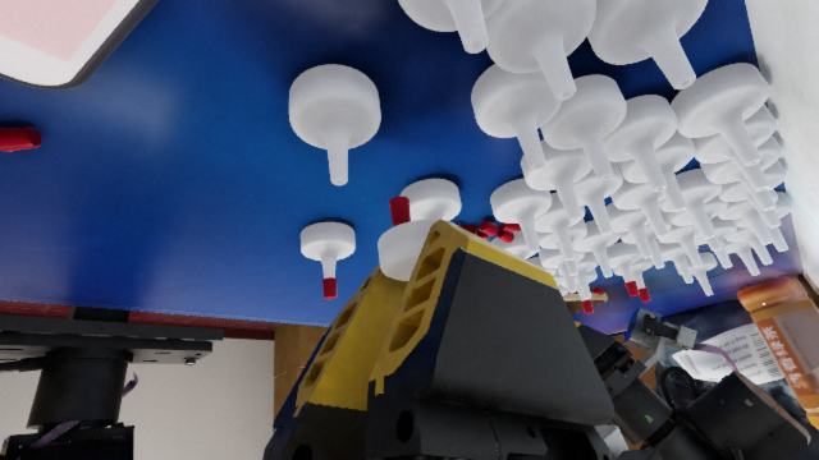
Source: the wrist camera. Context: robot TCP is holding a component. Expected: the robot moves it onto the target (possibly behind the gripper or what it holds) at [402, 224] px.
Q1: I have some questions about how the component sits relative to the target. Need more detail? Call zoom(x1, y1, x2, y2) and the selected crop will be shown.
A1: zoom(340, 170, 470, 300)
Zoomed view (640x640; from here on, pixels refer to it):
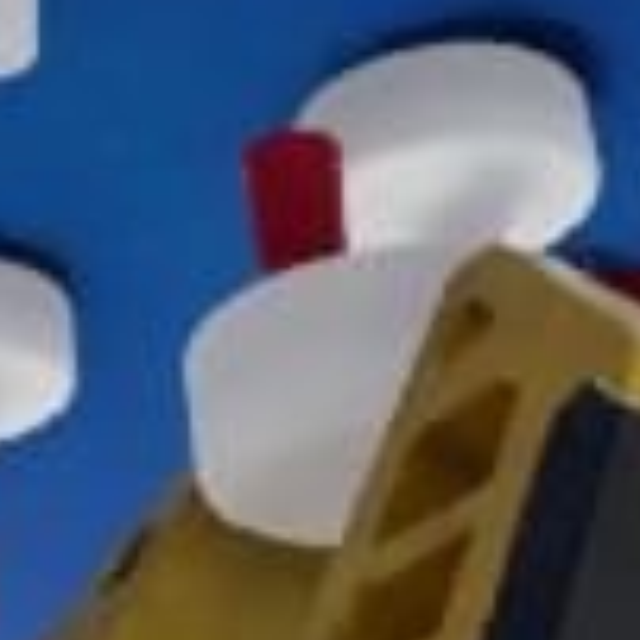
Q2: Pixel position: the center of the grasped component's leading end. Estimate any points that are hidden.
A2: (394, 340)
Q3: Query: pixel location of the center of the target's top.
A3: (305, 269)
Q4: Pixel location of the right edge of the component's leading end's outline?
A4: (602, 311)
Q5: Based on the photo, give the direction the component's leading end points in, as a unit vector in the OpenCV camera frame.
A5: [-0.12, -0.89, 0.44]
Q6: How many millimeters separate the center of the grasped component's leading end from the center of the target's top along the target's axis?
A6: 7 mm
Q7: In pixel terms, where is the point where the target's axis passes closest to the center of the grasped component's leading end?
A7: (316, 351)
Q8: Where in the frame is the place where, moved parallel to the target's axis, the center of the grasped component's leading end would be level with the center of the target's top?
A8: (382, 258)
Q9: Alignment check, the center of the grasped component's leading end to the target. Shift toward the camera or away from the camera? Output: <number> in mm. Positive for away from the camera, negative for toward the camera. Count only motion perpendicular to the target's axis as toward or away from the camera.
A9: 0
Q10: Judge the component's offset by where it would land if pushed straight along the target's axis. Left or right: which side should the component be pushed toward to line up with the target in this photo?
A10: left
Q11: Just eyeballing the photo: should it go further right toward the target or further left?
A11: It should go further left.
